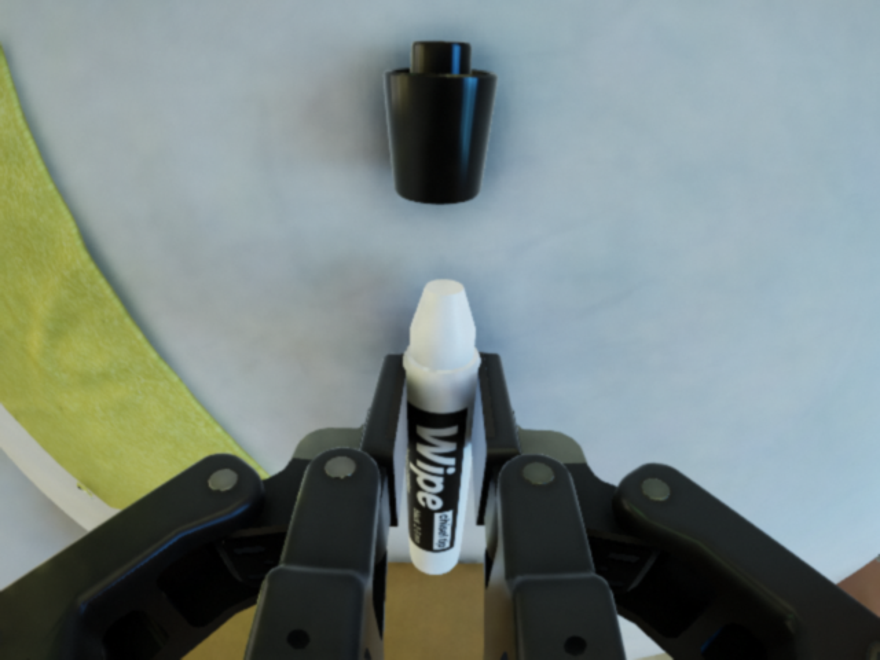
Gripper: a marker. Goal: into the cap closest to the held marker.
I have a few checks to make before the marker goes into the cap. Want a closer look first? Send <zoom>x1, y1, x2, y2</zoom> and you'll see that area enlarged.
<zoom>200, 40, 630, 470</zoom>
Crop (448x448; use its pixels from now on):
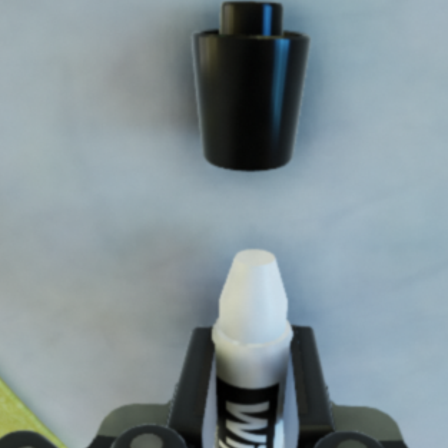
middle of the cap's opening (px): [247, 154]
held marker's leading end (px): [255, 257]
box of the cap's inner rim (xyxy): [207, 142, 287, 169]
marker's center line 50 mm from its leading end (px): [248, 430]
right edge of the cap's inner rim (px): [288, 156]
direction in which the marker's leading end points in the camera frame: [0.03, -0.87, -0.50]
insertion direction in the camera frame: [0.03, -0.77, -0.64]
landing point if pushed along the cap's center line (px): [259, 161]
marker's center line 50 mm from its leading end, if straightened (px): [248, 407]

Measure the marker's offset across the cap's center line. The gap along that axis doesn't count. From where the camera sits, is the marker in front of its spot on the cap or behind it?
in front

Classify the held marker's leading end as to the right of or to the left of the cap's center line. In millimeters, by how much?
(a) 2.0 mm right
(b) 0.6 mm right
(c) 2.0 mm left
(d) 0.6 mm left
a

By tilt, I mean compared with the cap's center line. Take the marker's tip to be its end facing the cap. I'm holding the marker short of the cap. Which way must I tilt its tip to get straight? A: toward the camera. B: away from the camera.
A

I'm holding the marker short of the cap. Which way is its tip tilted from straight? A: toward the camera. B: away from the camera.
B
